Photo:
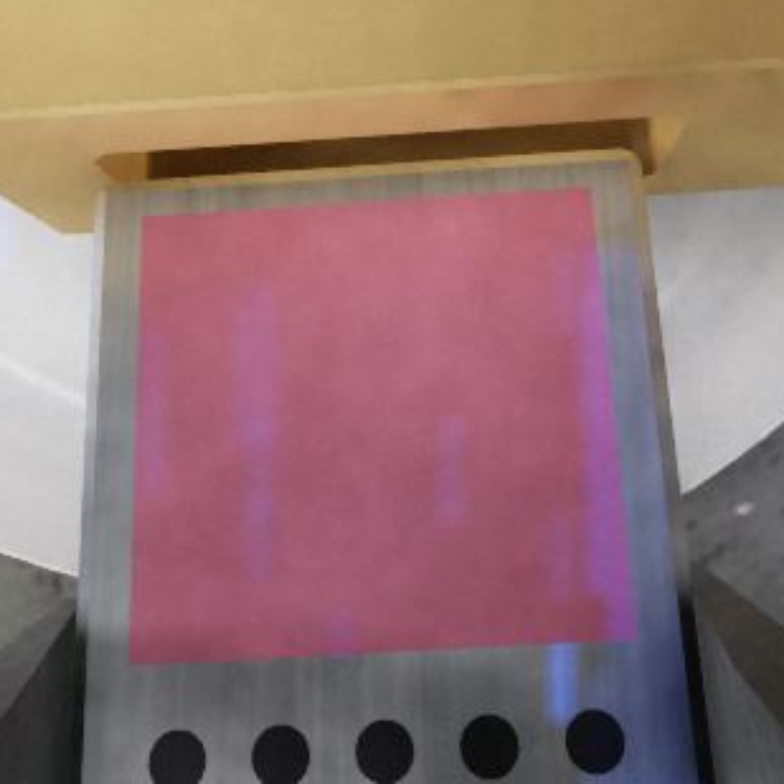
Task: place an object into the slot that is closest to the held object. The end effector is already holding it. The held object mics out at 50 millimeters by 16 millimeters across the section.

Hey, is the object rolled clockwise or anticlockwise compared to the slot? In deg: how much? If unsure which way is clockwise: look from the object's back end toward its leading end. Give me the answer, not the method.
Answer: 1 degree anticlockwise

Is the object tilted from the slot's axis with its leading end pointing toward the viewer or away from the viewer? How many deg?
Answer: 1 degree away

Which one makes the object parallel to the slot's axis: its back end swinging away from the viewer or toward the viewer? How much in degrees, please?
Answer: 1 degree away

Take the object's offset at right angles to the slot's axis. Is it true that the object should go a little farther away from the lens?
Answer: No

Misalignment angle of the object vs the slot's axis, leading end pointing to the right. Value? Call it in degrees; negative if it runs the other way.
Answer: 0
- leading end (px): [372, 187]
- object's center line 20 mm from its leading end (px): [380, 392]
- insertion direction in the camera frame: [-0.06, -0.97, 0.25]
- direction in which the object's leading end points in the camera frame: [-0.05, -0.96, 0.26]
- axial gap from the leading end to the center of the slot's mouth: 0.3 mm
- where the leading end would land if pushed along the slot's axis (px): [372, 184]
